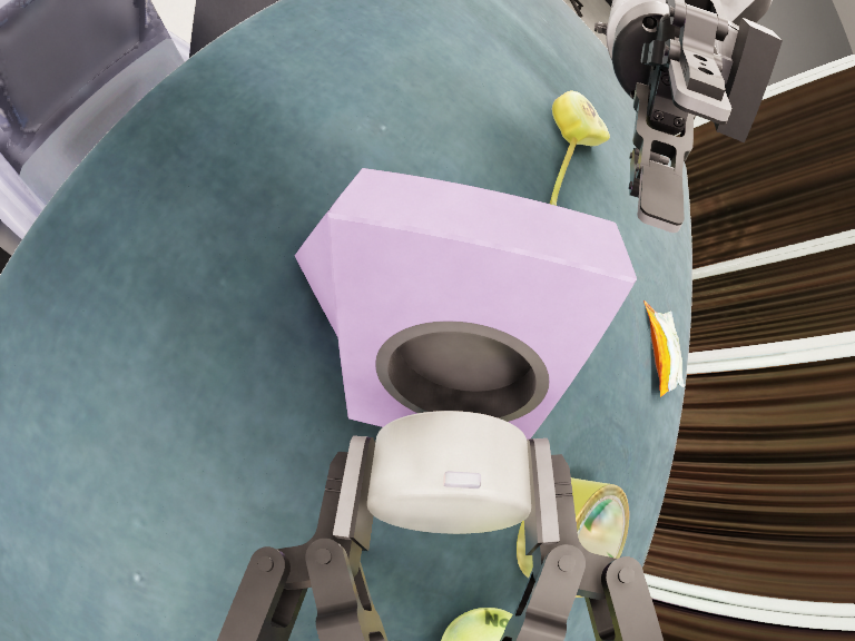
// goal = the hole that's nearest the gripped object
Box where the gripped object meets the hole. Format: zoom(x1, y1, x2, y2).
zoom(290, 250, 600, 560)
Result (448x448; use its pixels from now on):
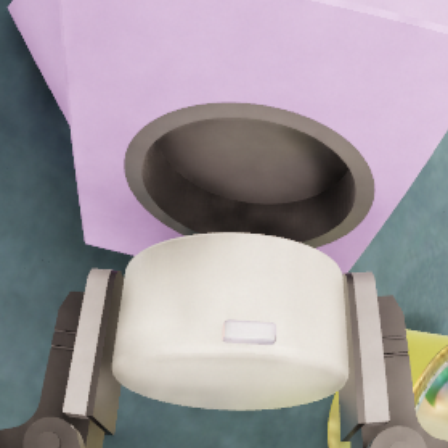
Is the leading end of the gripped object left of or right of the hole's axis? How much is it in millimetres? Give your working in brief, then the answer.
Leading end at (233, 285), hole at (247, 191)
Gap along the axis ≈ 26.2 mm
Pushed straight in, it lands at (247, 200)
Its miss has a component of 1.8 px right
Scale that way ≈ 3.64 px/mm
Offset = 1.8 / 3.64 = 0.5 mm
So: Right, 0.5 mm
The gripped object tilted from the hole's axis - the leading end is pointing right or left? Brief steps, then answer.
Leading end at (233, 285)
20 mm back along its center line: (230, 361)
If it were straight, that would be at (220, 360)
The difference has a component of 10.1 px right
At about 4.28 px/mm, that's 10.1 / 4.28 = 2.4 mm
Its back end leans asin(2.4 / 20) = 7° that way, so its leading end points left
So: Left
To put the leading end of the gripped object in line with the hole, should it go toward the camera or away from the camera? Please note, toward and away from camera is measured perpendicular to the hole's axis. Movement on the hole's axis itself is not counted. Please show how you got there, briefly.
Leading end at (233, 285), hole at (247, 191)
Gap along the axis ≈ 26.2 mm
Pushed straight in, it lands at (247, 200)
Its miss has a component of 8.3 px away from the camera
Scale that way ≈ 2.06 px/mm
Offset = 8.3 / 2.06 = 4.0 mm
So: Toward
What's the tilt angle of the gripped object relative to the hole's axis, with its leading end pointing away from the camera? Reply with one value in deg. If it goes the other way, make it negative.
0
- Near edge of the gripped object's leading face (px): (242, 231)
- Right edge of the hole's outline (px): (352, 206)
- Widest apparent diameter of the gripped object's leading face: 216 px
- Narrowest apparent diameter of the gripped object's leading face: 91 px
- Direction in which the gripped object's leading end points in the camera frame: [0.06, -0.72, 0.69]
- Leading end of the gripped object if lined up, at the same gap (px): (232, 278)
